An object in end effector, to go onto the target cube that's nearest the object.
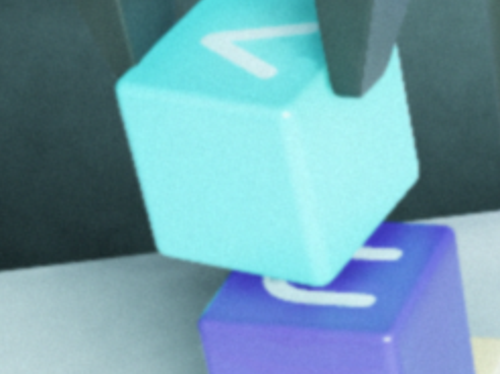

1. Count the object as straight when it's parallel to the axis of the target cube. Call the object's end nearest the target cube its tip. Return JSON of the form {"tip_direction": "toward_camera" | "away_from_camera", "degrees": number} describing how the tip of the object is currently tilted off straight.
{"tip_direction": "away_from_camera", "degrees": 4.1}

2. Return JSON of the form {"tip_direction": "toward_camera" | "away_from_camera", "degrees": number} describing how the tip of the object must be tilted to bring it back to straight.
{"tip_direction": "toward_camera", "degrees": 4.1}

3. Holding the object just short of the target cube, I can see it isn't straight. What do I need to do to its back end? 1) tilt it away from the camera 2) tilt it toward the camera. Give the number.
1

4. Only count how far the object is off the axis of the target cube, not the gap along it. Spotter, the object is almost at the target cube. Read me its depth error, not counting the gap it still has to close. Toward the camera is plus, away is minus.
-13.8 mm

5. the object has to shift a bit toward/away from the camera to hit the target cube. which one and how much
toward, 13.8 mm

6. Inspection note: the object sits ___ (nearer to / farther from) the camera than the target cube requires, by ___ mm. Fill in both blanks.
Farther from, 13.8 mm

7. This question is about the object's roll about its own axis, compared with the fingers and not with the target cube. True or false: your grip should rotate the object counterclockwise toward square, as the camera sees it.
True

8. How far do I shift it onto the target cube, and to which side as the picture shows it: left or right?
3.7 mm to the right

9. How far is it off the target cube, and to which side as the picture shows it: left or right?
3.7 mm to the left

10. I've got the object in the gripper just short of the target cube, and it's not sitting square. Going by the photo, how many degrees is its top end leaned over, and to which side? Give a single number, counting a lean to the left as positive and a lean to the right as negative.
1.5°

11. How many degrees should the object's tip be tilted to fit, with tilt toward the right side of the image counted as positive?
-1.5°

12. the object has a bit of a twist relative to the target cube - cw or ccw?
cw

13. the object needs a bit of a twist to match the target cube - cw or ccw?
ccw
